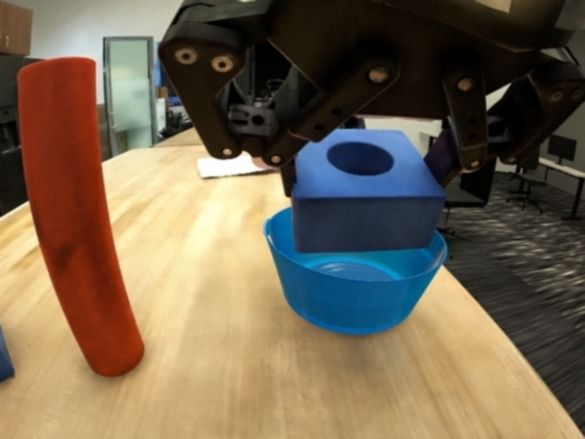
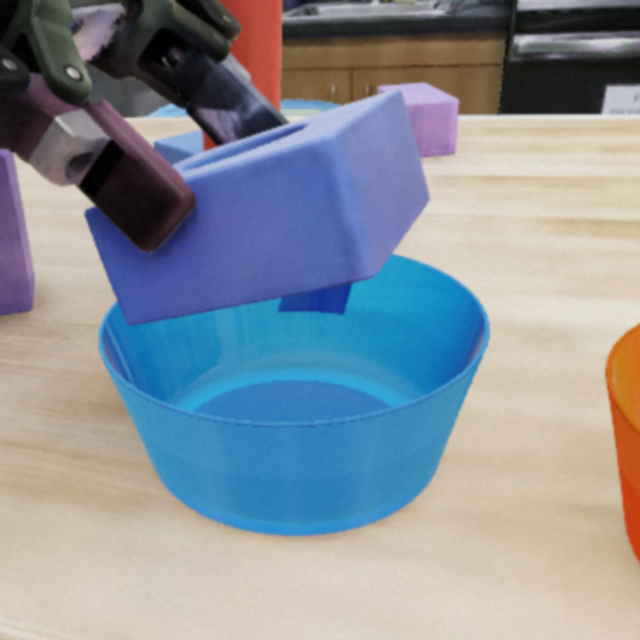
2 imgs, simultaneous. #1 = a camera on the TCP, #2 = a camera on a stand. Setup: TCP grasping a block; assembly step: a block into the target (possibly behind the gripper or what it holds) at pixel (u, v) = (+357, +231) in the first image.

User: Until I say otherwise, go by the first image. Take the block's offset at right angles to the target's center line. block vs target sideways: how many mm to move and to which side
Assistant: 4.7 mm, right
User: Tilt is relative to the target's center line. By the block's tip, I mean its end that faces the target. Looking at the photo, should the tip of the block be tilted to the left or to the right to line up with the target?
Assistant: To the right.
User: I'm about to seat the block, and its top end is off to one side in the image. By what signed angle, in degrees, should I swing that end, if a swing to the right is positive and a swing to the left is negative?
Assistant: -2°
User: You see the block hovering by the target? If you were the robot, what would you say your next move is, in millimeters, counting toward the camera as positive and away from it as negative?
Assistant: -2.9 mm
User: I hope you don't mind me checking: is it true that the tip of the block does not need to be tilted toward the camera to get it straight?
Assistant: No
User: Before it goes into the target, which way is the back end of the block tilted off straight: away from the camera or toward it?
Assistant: The back end is tilted 18° toward the camera.
